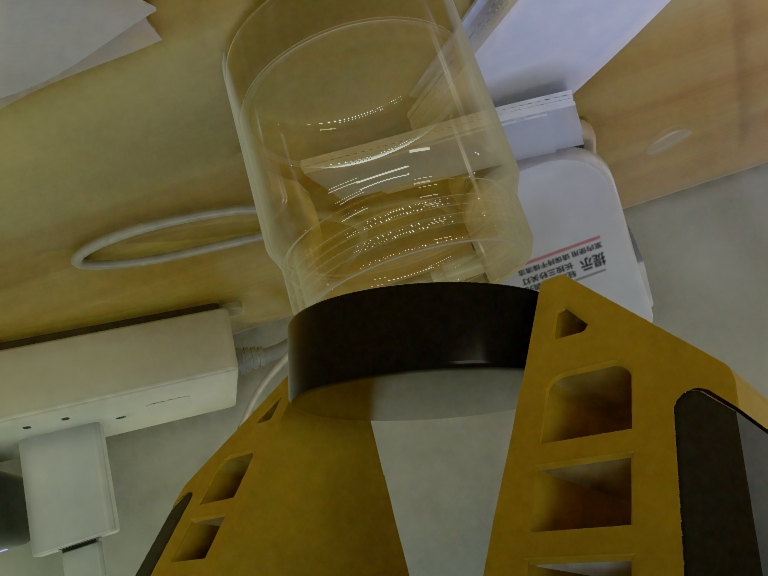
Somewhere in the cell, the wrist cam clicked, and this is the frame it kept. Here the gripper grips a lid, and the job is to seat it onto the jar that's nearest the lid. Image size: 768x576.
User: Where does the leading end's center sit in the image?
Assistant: (426, 323)
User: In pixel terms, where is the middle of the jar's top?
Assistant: (416, 290)
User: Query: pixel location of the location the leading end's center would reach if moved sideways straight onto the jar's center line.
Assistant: (427, 323)
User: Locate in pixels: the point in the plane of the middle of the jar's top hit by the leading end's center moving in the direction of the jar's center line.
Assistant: (416, 290)
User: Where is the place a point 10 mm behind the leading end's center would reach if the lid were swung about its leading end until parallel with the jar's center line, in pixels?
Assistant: (443, 376)
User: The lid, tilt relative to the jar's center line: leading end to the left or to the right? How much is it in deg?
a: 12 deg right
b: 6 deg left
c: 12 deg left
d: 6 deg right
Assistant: a
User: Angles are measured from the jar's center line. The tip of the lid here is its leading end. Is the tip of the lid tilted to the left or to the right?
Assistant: The tip is tilted to the right.
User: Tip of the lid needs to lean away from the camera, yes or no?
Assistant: No
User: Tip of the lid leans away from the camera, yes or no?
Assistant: Yes
